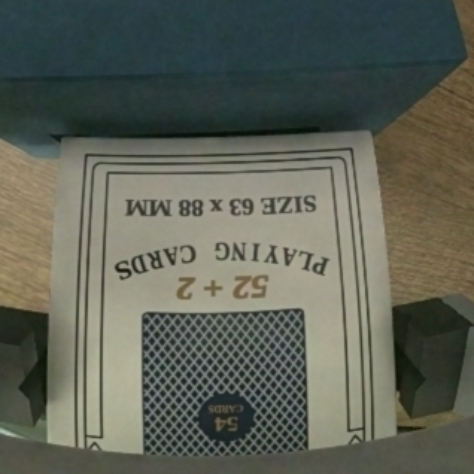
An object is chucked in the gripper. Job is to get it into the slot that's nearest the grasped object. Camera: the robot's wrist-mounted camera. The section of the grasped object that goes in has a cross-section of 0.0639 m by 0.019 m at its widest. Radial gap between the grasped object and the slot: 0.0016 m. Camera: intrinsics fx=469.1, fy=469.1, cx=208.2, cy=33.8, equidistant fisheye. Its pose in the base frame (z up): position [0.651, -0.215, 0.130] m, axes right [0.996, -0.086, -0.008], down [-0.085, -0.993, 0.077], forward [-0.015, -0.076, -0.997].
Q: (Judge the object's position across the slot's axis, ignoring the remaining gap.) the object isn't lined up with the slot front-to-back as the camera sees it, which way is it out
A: forward, toward the camera
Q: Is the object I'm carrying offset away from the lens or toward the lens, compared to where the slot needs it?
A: It's offset toward the lens.
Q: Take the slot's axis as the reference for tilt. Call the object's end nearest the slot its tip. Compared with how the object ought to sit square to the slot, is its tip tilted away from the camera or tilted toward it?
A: Away from the camera
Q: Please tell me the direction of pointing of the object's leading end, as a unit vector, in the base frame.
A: [0.05, 0.80, -0.59]
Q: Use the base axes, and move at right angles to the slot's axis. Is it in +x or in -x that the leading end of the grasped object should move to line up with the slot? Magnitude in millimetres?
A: 5.7 mm -x
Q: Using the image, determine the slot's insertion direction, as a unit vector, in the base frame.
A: [0.04, 0.86, -0.50]
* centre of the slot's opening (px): (194, 143)
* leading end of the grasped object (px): (216, 149)
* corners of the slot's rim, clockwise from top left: (47, 134), (340, 124), (321, 145), (75, 153)
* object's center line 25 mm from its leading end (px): (219, 265)
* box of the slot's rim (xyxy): [47, 124, 340, 153]
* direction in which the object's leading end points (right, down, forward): [-0.01, -0.85, 0.53]
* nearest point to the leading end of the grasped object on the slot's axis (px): (194, 160)
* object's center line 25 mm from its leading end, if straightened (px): (221, 265)
